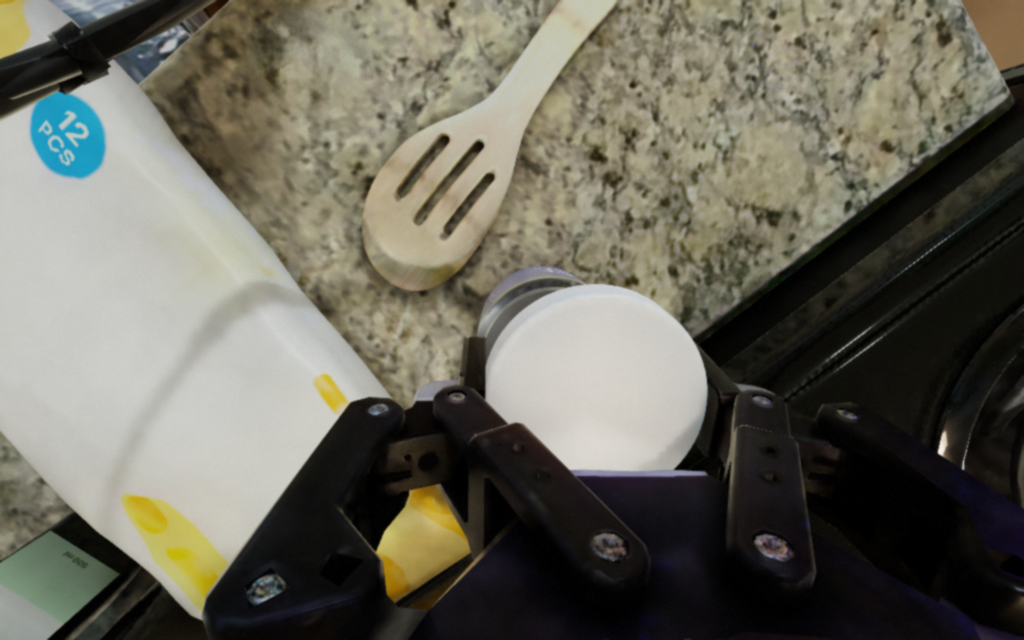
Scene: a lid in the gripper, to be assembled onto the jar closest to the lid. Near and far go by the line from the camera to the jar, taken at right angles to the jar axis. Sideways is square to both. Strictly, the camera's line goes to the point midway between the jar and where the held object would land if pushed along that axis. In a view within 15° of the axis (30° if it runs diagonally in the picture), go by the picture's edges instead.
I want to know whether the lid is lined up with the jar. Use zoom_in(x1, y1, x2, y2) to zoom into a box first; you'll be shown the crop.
zoom_in(390, 210, 730, 550)
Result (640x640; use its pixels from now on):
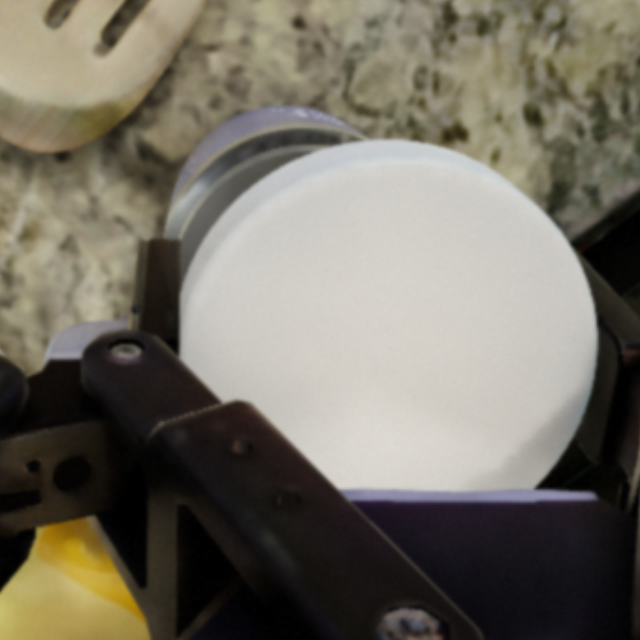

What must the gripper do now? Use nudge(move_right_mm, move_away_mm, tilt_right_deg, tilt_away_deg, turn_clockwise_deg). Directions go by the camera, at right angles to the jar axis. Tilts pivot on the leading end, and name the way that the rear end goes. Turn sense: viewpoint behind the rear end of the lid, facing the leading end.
nudge(-6.0, 0.0, 1, -5, 0)

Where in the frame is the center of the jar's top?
(313,294)

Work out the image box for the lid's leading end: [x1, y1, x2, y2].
[174, 139, 572, 517]

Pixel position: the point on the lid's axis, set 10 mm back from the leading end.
(389,365)

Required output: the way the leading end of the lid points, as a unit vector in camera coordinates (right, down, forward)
[-0.06, -0.26, 0.96]

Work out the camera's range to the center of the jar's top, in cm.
18.6 cm

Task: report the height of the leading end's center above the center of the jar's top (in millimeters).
37

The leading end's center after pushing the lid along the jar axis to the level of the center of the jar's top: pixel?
(340,280)

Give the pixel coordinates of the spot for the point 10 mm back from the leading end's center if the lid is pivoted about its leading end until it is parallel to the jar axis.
(388,360)
